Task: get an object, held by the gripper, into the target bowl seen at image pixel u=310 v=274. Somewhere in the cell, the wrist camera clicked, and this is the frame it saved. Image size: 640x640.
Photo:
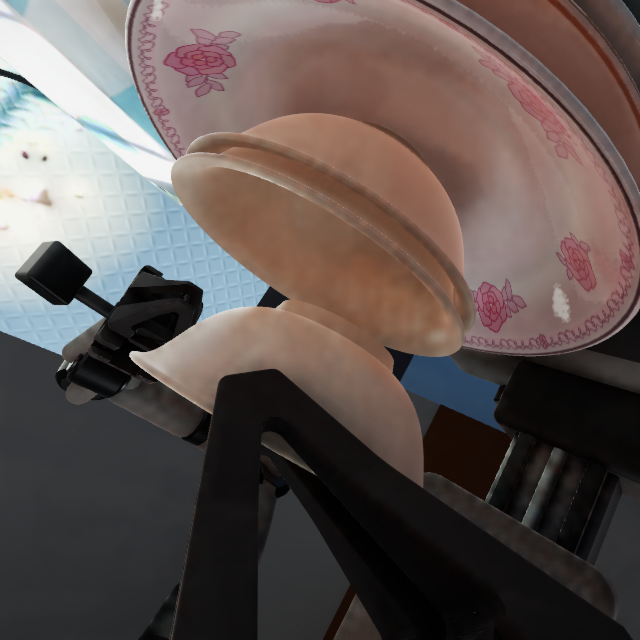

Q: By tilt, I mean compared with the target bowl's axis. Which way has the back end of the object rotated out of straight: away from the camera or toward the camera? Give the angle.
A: Toward the camera, 4.5°
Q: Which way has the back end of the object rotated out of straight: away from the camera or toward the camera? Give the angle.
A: Toward the camera, 4.5°
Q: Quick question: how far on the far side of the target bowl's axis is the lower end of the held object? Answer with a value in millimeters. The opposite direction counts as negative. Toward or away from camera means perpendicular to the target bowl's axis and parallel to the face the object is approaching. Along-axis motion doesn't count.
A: +9.4
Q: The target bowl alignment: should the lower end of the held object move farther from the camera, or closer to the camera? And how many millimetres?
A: closer, 9.4 mm
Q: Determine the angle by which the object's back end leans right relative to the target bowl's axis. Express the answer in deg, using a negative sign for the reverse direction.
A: +0.6
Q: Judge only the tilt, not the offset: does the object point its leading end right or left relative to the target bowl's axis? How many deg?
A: left, 0.6°
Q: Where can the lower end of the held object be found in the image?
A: (336, 335)
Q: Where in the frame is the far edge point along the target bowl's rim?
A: (302, 302)
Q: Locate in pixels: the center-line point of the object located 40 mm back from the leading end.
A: (284, 429)
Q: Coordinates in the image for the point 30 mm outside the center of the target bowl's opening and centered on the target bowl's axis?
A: (267, 345)
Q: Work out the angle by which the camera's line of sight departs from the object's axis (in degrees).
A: 76.0°
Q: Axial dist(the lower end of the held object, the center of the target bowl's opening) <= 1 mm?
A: no
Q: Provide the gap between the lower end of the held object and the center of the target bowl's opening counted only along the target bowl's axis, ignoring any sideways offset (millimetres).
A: 12.9 mm
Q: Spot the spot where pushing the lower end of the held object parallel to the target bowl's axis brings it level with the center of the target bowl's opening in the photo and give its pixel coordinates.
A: (352, 306)
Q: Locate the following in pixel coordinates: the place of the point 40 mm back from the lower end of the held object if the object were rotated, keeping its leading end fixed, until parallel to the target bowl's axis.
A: (282, 428)
